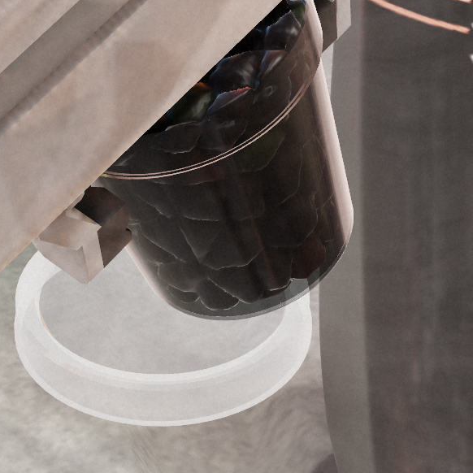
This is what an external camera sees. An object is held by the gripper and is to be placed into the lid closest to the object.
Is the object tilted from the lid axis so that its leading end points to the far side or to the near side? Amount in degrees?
far side, 7°
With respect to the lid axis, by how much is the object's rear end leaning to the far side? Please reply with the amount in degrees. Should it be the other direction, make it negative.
-7
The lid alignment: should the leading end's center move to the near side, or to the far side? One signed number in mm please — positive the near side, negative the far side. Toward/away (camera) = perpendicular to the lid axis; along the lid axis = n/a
7.2
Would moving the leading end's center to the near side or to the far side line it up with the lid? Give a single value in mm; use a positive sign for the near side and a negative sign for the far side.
7.2
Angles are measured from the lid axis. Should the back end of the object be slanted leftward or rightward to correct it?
It should be slanted rightward.
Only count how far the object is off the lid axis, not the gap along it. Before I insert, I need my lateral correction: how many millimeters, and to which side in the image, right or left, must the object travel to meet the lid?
20.5 mm, left
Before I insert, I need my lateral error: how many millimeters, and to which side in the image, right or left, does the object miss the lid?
20.5 mm, right
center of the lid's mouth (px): (161, 290)
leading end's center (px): (249, 241)
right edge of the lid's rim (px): (290, 289)
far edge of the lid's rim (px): (163, 213)
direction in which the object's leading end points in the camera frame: [0.34, 0.67, 0.66]
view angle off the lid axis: 51°
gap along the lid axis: 8.8 mm
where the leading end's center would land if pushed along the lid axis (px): (248, 271)
